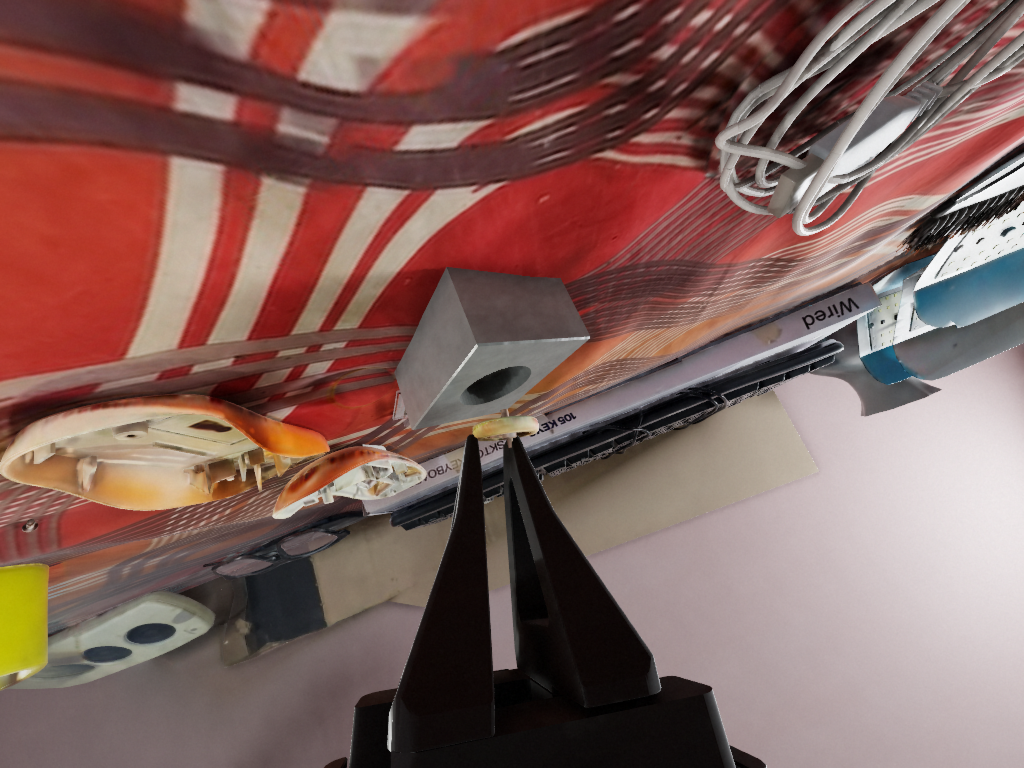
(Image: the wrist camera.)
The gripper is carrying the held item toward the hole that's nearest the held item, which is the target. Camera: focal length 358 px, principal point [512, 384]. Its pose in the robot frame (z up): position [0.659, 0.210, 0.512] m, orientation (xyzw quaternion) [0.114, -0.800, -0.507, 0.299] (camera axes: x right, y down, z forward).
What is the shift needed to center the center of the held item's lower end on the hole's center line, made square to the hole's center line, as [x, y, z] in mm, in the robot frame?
[4.9, -7.1, 0.0]
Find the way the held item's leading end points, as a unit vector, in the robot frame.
[-0.16, -0.21, -0.96]
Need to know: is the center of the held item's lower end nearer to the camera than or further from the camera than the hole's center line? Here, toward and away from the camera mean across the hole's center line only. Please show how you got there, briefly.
Leading end at [504, 409], hole at [495, 387]
Gap along the axis ≈ 6.5 mm
Pushed straight in, it lands at [498, 394]
Its miss has a component of 7.3 px further from the camera
Scale that way ≈ 0.84 px/mm
Offset = 7.3 / 0.84 = 8.7 mm
Answer: further
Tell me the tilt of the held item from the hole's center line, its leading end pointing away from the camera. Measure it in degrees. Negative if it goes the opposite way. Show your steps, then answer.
If it were straight, the held item would be seen about 75° from end-on
It's seen about 80° from end-on
Its rear end leans 80 - 75 = 5° further from the camera, so its leading end points nearer to the camera
Answer: -5
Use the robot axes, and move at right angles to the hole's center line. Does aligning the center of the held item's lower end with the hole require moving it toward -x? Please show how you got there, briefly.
Move to the right ≈ 0.2 mm, along [-0.81, -0.59, 0.00]
Move further from the camera ≈ -8.7 mm, along [-0.59, 0.81, 0.00]
x: 0.2 × -0.81 + -8.7 × -0.59 = 5.0 mm
Answer: no
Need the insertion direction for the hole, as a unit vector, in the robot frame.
[0.00, 0.00, -1.00]
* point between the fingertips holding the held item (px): [490, 439]
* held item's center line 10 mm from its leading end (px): [507, 436]
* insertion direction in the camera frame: [-0.36, -0.88, 0.31]
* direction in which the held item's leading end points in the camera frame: [-0.12, -0.96, 0.24]
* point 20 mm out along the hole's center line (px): [516, 439]
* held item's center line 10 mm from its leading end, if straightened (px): [514, 434]
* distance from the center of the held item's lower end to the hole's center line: 8.7 mm
